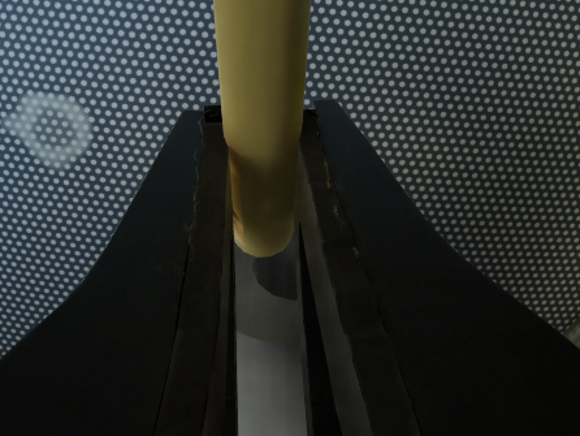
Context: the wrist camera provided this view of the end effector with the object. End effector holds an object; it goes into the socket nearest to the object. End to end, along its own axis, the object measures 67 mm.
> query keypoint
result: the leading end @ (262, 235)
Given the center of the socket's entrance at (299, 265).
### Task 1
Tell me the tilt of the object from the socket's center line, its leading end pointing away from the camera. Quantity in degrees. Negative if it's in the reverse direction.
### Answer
+24
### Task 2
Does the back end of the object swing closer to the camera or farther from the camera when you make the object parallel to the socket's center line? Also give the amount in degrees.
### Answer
24° farther
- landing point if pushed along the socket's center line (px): (263, 264)
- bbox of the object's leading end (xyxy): [234, 210, 290, 259]
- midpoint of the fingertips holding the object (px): (261, 147)
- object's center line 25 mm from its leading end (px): (262, 151)
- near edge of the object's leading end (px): (262, 260)
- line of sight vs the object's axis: 21°
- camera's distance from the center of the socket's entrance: 12.0 cm
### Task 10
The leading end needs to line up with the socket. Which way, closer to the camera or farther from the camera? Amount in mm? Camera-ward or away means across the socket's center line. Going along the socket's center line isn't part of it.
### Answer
0.2 mm closer
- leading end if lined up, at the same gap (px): (299, 235)
